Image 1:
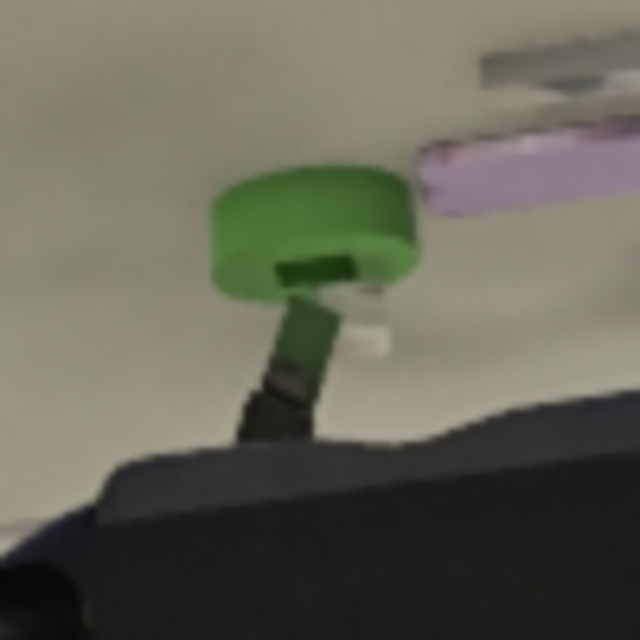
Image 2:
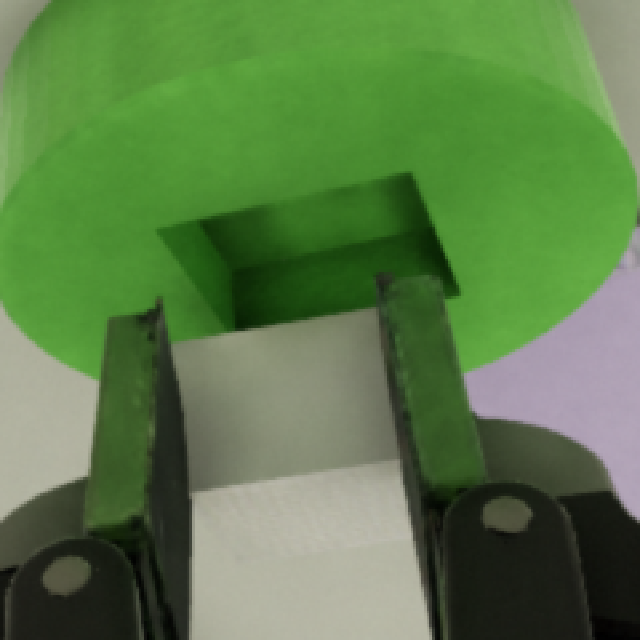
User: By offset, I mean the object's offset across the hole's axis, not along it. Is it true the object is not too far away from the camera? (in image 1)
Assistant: No
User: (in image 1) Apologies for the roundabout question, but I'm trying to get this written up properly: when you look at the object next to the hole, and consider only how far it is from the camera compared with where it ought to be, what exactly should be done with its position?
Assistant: Move it closer to the camera
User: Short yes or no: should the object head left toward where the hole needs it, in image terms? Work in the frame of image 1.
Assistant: Yes
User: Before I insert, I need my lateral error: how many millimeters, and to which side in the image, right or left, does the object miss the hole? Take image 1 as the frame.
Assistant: 13 mm, right
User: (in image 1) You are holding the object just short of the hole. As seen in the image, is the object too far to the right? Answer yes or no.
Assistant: Yes
